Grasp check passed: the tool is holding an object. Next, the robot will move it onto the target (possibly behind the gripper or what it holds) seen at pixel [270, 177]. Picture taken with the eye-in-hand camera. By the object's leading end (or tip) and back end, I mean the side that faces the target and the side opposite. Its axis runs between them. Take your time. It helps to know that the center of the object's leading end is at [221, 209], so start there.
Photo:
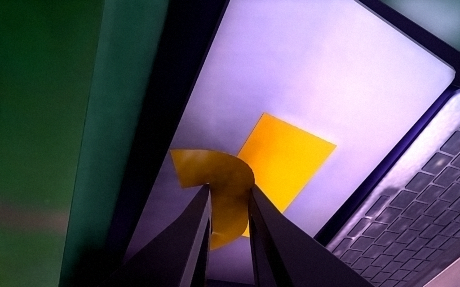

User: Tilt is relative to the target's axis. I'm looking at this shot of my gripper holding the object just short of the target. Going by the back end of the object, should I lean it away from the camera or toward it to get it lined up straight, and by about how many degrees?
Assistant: Toward the camera, 19°
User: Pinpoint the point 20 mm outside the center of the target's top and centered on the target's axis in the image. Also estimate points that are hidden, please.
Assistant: [282, 202]
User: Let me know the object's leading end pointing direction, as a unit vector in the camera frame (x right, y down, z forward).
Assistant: [-0.17, -0.76, 0.63]
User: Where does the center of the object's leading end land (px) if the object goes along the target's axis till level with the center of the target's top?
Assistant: [218, 186]
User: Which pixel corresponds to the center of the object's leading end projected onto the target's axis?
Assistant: [280, 199]
